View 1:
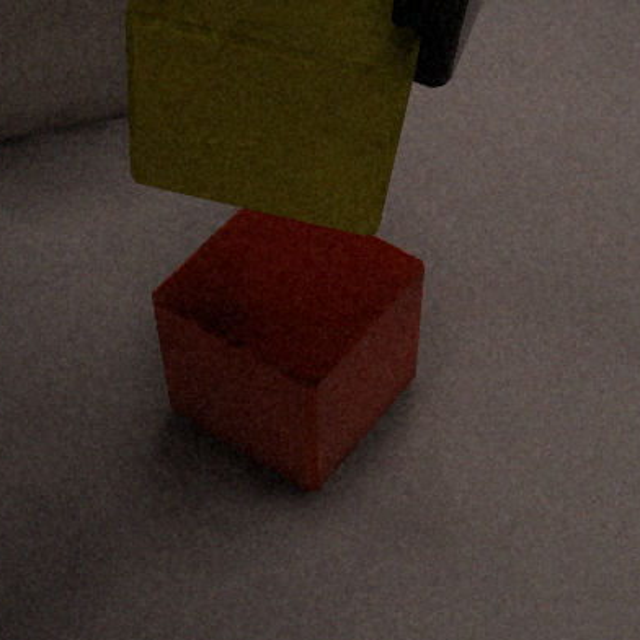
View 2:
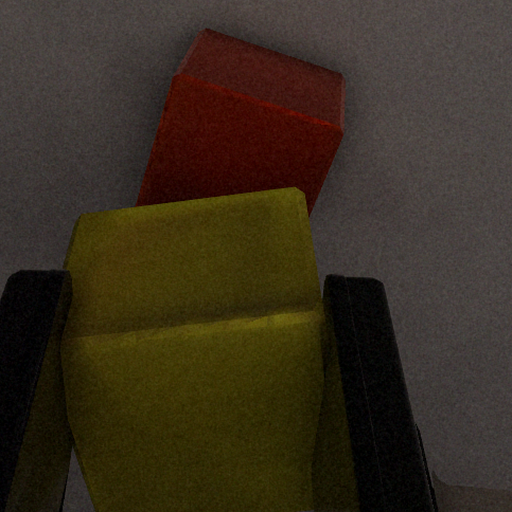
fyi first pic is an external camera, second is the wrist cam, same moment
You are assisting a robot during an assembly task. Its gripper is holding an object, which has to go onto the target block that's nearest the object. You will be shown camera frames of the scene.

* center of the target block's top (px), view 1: (289, 276)
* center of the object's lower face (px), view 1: (277, 122)
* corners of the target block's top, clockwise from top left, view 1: (144, 294), (268, 175), (430, 259), (313, 391)
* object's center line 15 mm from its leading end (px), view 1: (287, 35)
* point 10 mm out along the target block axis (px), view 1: (287, 229)
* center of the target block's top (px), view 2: (233, 178)
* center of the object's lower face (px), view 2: (205, 290)
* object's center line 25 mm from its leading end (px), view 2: (202, 416)
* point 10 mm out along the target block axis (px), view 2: (225, 205)
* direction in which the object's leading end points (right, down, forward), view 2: [0.01, -0.55, 0.83]
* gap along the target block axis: 32 mm
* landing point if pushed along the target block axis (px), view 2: (233, 190)
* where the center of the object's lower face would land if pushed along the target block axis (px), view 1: (285, 288)
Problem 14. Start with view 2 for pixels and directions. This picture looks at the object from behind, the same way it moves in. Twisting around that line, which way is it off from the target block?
Counterclockwise.
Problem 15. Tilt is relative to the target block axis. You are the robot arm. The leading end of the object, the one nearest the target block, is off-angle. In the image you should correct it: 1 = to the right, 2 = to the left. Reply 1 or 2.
1
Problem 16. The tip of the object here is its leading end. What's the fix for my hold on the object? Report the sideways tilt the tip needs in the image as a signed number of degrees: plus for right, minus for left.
8°
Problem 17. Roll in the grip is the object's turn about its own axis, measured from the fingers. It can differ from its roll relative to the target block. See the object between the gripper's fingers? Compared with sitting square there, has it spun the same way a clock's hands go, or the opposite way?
It has spun the opposite way to a clock's hands, by 11°.
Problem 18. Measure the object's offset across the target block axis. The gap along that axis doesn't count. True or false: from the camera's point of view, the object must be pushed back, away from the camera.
False
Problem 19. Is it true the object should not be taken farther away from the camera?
Yes
